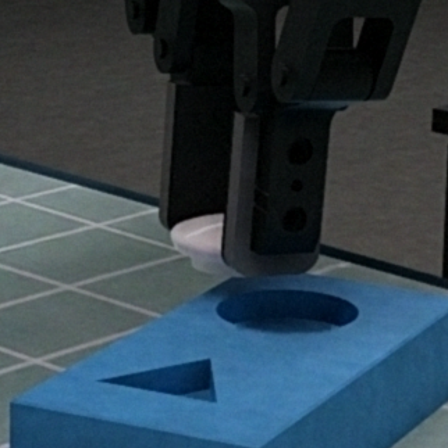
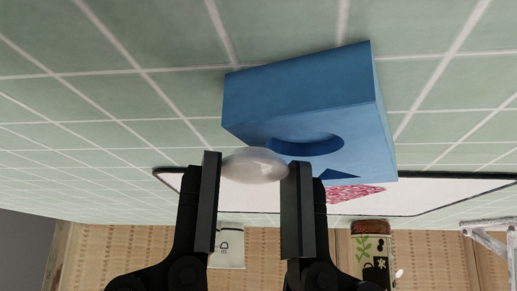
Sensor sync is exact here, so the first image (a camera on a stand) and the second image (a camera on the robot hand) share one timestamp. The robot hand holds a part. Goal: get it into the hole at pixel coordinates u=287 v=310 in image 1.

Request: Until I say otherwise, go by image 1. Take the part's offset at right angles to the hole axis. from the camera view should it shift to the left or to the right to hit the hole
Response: to the right
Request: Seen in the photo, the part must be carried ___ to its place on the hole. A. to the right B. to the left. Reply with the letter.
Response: A
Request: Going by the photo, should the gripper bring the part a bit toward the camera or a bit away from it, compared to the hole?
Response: A bit toward the camera, 17.2 mm.
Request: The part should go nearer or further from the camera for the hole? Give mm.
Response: Nearer, 17.2 mm.
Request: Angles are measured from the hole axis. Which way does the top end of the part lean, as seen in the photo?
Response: Right
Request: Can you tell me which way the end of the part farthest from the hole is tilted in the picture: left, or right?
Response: Right
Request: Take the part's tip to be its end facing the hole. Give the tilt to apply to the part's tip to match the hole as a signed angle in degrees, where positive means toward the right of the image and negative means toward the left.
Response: +2.4°
